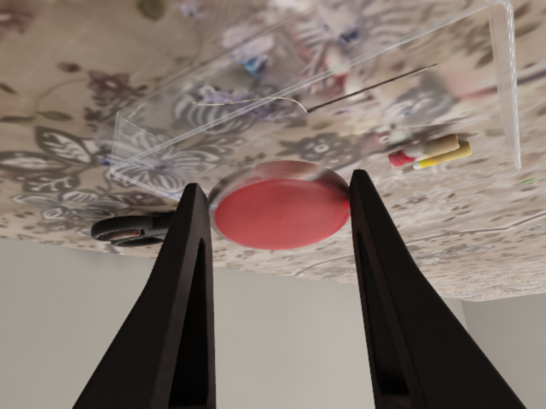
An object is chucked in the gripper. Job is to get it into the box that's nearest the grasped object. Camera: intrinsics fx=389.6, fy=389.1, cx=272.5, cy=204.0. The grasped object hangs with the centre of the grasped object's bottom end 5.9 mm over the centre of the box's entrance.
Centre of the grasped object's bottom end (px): (279, 204)
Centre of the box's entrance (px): (328, 171)
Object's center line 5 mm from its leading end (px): (280, 217)
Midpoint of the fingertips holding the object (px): (276, 184)
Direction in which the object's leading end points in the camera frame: [-0.06, -0.83, 0.55]
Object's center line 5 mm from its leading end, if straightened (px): (280, 218)
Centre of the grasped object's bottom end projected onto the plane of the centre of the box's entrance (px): (277, 187)
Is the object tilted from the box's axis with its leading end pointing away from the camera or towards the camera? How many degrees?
11.6° away
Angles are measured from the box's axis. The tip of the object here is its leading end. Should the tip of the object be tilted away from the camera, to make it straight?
No
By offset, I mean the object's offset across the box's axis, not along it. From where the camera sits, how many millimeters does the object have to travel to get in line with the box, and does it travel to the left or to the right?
17 mm, to the right
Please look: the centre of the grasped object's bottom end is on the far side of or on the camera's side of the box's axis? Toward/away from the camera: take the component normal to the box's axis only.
Far side
